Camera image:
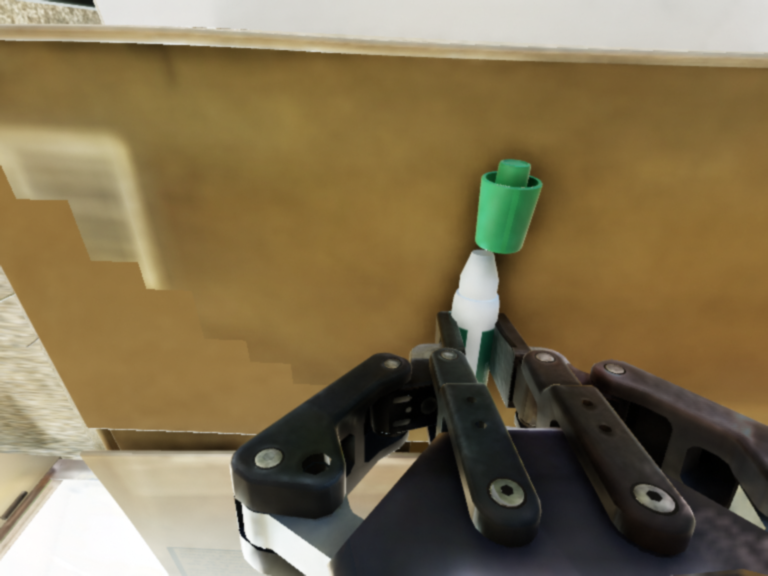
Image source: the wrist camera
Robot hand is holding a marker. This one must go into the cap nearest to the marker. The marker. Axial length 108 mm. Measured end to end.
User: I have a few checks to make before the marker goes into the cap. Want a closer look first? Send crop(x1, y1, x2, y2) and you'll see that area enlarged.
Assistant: crop(380, 210, 540, 370)
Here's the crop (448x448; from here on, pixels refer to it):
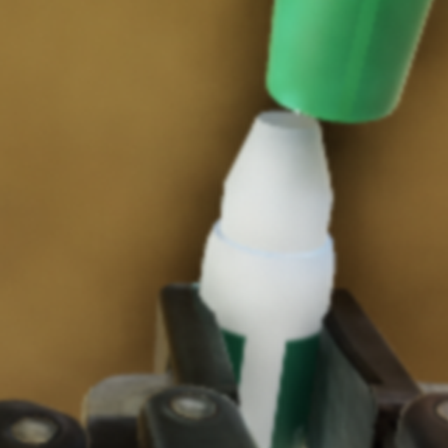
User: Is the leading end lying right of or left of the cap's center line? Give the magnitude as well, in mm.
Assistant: Left, 5 mm
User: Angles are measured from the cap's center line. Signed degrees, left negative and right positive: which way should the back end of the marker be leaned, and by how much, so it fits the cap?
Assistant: -3°
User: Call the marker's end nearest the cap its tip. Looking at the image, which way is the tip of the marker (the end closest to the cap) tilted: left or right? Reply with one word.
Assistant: left
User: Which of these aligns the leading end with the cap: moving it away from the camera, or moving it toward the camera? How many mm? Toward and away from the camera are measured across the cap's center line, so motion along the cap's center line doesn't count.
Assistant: Toward, 4 mm
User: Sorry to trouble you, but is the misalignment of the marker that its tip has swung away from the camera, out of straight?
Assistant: Yes
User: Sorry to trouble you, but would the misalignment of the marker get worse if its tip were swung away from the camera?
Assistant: Yes
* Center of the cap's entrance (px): [330, 94]
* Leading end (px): [287, 119]
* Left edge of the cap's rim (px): [272, 84]
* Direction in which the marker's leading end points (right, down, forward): [0.04, -0.93, -0.38]
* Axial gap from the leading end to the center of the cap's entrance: 6 mm
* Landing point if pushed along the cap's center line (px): [296, 76]
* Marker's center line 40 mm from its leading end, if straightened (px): [241, 357]
